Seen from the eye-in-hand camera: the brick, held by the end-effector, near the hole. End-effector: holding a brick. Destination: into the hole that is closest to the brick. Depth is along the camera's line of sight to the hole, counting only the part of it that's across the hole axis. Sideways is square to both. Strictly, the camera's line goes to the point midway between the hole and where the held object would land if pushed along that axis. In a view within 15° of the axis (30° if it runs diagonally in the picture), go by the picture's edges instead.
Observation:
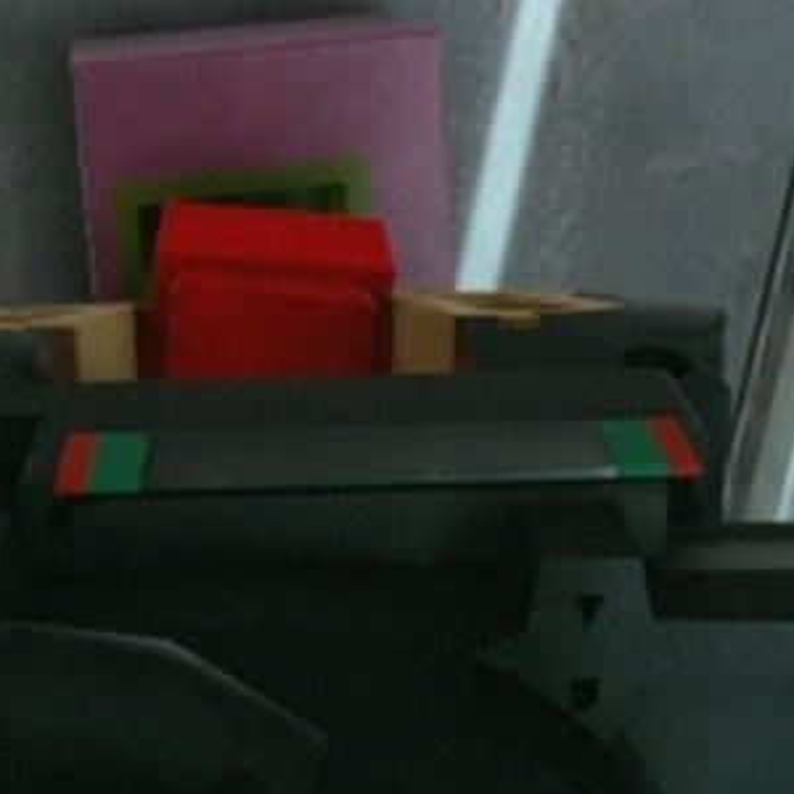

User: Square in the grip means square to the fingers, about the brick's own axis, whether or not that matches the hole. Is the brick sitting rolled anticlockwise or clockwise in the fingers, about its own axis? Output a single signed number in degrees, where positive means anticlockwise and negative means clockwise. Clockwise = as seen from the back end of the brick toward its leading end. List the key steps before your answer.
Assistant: Across its leading end, its midline runs from [157, 302] to [371, 320]
Square in the fingers, that would run from [157, 313] to [372, 309]
So it's rolled about 6° clockwise
=> -6

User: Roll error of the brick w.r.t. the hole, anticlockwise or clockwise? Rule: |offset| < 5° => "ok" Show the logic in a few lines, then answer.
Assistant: Across its leading end, its midline runs from [157, 302] to [371, 320]
Matched to the hole, that would run from [157, 319] to [372, 303]
So it's rolled about 9° clockwise
=> clockwise
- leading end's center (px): [265, 311]
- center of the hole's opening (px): [251, 295]
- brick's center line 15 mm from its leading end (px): [265, 356]
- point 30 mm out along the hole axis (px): [284, 361]
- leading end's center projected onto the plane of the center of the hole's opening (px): [255, 293]
